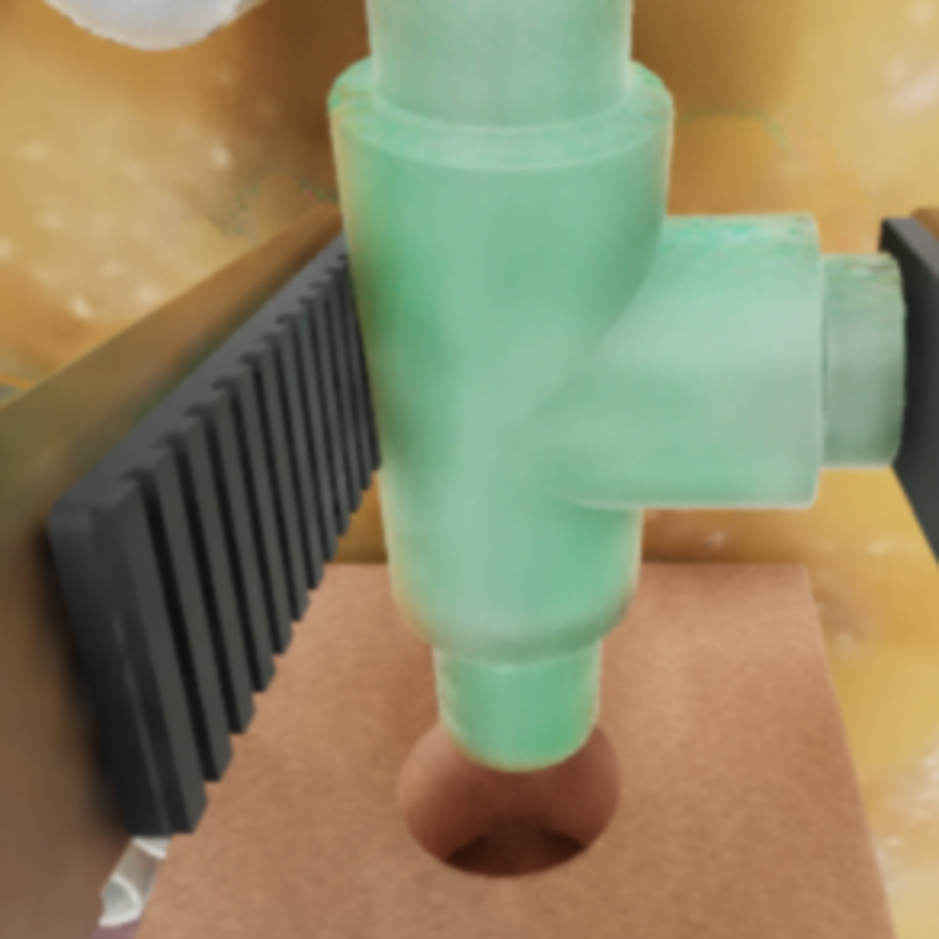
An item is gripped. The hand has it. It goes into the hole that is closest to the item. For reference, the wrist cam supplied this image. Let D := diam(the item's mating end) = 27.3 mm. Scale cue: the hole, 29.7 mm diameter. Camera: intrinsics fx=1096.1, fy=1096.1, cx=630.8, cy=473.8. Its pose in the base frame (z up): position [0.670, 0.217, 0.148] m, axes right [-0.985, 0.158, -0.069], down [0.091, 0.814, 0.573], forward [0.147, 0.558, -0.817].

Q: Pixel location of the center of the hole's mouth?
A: [511, 780]
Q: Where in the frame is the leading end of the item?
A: [519, 707]
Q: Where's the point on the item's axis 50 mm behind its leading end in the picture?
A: [506, 387]
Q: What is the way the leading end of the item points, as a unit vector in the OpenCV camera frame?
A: [-0.04, 0.76, 0.65]
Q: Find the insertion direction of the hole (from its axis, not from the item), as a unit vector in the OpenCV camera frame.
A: [-0.02, 0.82, 0.58]
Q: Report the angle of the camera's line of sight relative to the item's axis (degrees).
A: 37°
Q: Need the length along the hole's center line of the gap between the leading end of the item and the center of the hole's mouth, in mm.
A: 14.1 mm
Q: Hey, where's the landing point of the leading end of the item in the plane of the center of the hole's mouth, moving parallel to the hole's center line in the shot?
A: [523, 780]
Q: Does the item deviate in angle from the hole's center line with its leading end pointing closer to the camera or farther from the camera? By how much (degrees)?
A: farther, 6°
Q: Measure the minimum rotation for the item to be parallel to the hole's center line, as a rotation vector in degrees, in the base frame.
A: [5, -1, 1]
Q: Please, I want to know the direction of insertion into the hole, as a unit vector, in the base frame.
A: [0.18, 0.98, 0.00]
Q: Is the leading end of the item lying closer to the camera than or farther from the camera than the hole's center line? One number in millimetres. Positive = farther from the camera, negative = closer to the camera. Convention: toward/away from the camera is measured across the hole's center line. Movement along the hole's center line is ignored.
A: -0.3
